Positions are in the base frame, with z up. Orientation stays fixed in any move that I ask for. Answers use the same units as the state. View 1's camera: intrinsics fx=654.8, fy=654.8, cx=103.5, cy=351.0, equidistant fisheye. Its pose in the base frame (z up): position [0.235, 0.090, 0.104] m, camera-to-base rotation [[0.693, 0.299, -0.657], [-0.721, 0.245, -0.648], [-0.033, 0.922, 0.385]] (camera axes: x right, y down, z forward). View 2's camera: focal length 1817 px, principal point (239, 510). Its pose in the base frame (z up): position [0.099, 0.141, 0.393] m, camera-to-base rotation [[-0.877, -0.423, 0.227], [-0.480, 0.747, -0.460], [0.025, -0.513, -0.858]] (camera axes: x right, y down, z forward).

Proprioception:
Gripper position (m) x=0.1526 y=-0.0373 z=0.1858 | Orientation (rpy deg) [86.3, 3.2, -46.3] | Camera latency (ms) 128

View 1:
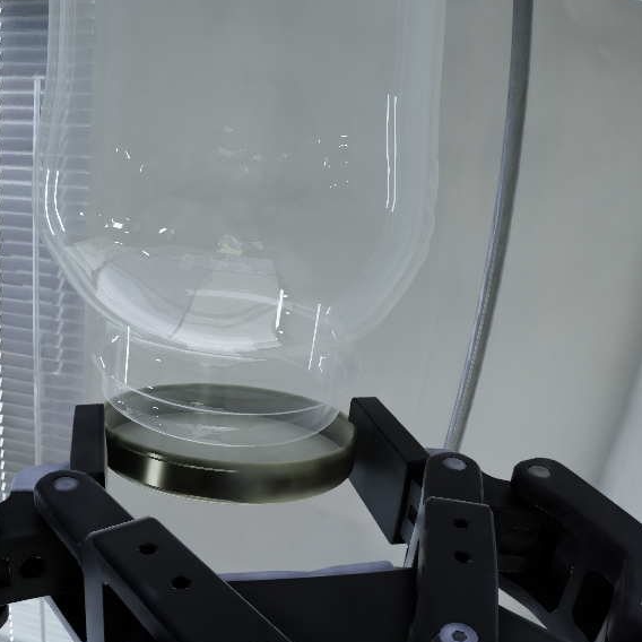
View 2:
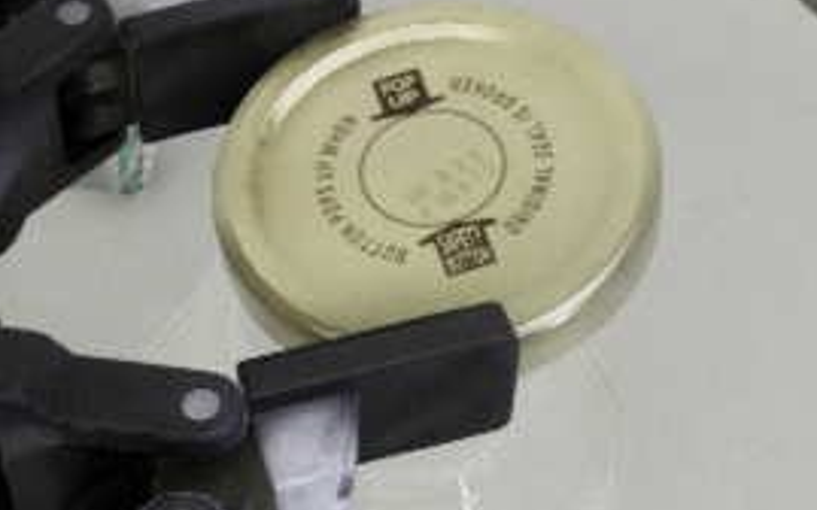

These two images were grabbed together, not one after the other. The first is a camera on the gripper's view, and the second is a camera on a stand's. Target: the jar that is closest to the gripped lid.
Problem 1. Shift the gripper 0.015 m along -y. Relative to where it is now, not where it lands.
x=0.0000 y=-0.0150 z=0.0000

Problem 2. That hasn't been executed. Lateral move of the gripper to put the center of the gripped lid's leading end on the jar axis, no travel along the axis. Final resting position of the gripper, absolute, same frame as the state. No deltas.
x=0.1541 y=-0.0298 z=0.1858
